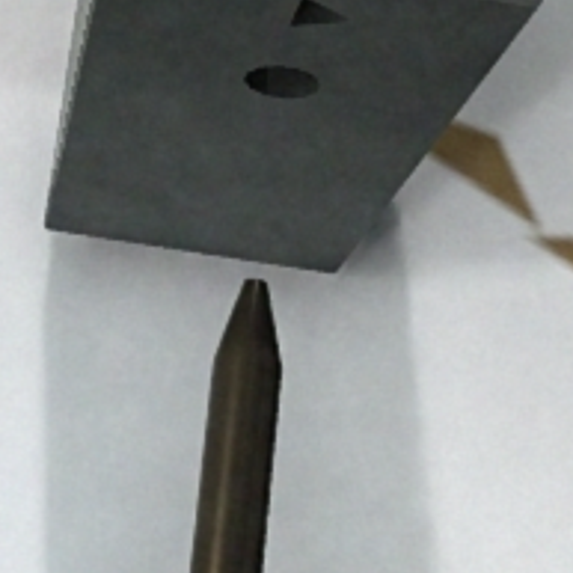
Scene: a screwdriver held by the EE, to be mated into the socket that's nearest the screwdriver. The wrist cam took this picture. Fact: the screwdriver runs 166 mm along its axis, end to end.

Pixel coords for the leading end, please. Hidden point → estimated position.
(255, 281)
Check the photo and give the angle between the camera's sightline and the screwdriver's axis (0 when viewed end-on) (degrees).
75
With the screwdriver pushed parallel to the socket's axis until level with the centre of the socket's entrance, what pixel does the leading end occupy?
(277, 71)
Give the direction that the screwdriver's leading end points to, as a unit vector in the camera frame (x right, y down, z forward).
[0.11, -0.95, 0.30]
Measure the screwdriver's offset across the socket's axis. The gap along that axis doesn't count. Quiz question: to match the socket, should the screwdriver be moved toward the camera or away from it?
Away from it
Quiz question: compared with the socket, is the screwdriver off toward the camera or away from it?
Toward it
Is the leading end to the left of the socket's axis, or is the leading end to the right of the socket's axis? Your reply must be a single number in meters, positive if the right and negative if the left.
-0.001
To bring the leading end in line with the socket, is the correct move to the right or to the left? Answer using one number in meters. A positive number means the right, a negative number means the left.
0.001
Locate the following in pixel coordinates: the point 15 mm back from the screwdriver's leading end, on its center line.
(236, 465)
